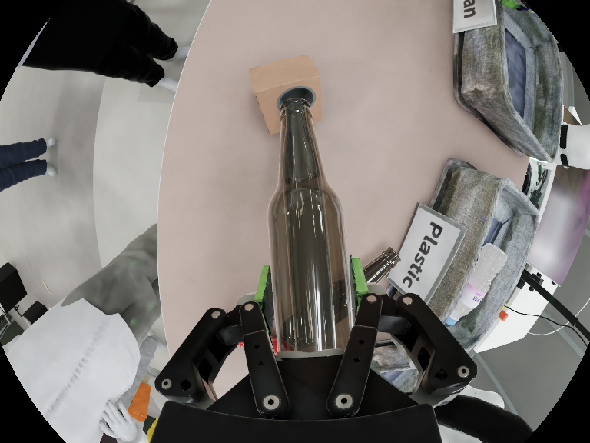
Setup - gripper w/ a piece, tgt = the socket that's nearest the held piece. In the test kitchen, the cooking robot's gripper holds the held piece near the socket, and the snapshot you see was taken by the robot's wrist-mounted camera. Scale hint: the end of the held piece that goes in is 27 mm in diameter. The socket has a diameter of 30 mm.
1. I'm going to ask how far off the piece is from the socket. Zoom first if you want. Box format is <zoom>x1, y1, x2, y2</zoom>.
<zoom>220, 70, 360, 210</zoom>
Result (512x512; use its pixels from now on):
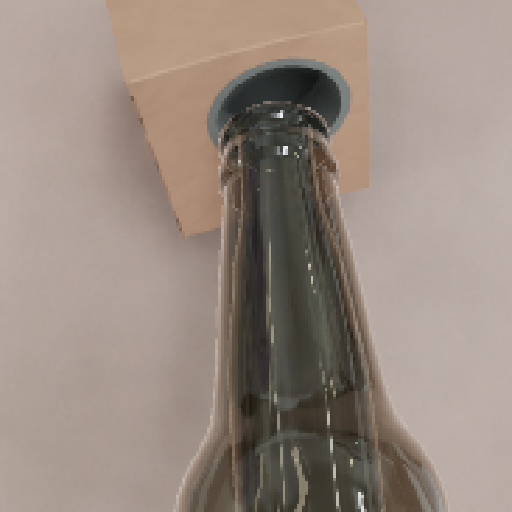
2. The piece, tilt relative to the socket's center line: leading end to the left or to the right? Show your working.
Leading end at (274, 134)
50 mm back along its center line: (292, 320)
If it were straight, that would be at (337, 306)
The difference has a component of 47.2 px to the left
At about 4.93 px/mm, that's 47.2 / 4.93 = 9.6 mm
Its rear end leans asin(9.6 / 50) = 11° that way, so its leading end points to the right
So: right
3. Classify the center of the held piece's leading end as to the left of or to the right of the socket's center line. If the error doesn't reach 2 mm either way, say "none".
left
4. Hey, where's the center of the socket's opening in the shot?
(279, 113)
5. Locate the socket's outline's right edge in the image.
(340, 92)
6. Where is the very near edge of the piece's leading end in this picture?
(259, 99)
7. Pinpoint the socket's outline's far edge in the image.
(294, 151)
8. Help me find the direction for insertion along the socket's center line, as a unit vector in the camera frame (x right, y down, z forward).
[-0.25, -0.94, 0.25]
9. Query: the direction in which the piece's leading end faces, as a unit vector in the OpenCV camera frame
[-0.08, -0.98, 0.18]
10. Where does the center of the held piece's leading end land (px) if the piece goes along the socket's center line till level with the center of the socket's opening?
(269, 121)
